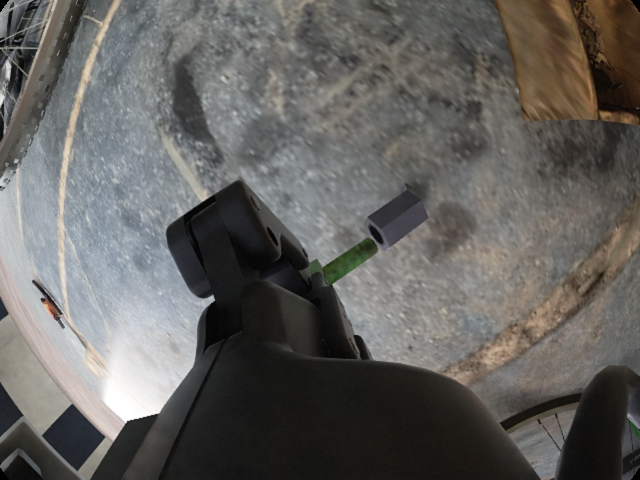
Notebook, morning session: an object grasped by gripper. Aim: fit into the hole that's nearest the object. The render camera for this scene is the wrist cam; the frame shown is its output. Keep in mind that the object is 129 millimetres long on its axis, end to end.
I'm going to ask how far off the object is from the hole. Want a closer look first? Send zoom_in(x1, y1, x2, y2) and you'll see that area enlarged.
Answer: zoom_in(320, 180, 420, 280)
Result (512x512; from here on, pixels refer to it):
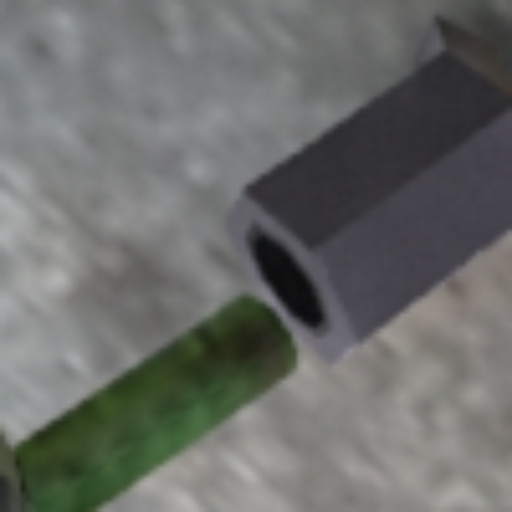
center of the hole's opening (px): [286, 281]
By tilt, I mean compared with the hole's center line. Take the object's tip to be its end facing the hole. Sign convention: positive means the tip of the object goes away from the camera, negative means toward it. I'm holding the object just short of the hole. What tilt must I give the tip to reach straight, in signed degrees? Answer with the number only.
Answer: -6
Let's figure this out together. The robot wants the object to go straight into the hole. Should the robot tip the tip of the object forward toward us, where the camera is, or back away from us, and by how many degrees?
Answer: Forward toward us, 6 degrees.
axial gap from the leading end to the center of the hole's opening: 5.6 mm
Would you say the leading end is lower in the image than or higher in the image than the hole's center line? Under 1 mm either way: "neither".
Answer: lower
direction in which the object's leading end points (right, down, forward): [0.82, -0.52, 0.24]
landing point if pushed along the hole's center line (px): [305, 307]
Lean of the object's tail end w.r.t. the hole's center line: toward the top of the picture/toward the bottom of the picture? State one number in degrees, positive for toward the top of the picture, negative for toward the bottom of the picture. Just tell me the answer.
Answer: +1
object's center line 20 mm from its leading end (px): [151, 413]
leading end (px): [272, 330]
